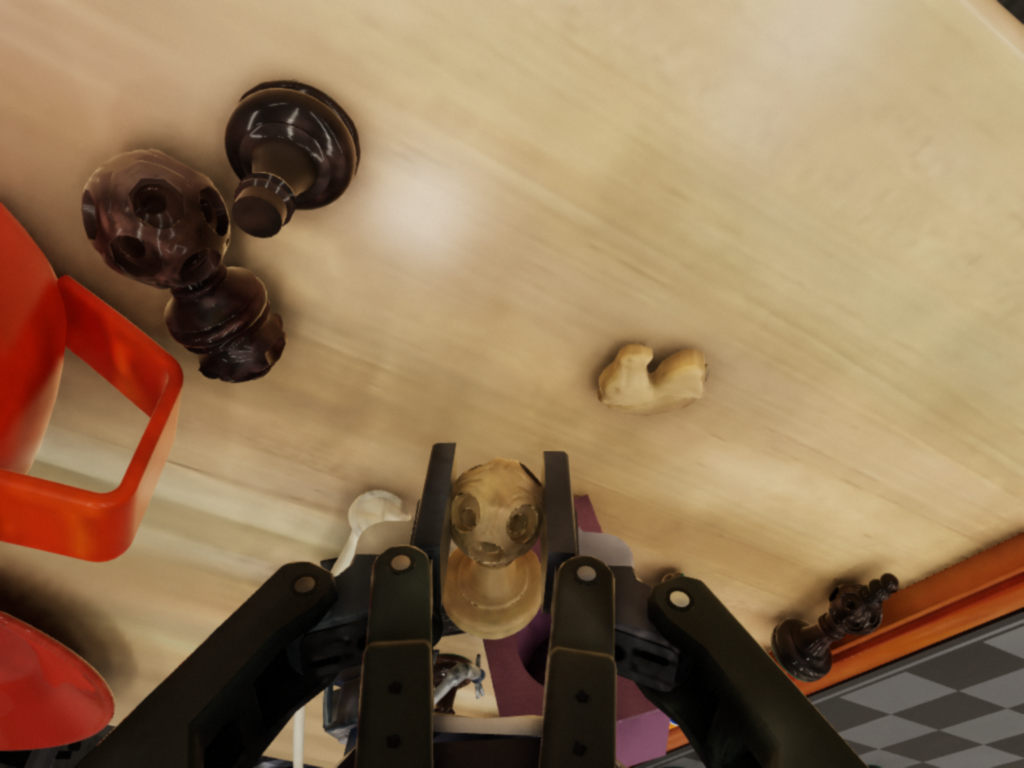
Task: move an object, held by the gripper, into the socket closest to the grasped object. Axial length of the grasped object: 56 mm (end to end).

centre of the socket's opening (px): (568,639)
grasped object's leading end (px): (492,591)
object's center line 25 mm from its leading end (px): (495,548)
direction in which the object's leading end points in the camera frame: [-0.05, 0.69, 0.72]
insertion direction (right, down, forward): [0.11, 0.70, 0.71]
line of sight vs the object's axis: 27.2°
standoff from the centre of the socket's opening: 36 mm
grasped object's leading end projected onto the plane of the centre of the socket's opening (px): (506,644)
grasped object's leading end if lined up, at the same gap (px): (561,586)
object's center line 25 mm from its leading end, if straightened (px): (481,547)
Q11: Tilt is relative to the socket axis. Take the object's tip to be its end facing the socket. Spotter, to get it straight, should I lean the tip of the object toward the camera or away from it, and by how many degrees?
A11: Toward the camera, 2.6°
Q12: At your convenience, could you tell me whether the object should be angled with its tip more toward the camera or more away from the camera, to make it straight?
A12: Toward
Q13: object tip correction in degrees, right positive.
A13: 9.0
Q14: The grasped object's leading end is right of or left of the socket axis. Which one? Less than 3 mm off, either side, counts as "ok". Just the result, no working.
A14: left
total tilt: 9.4°
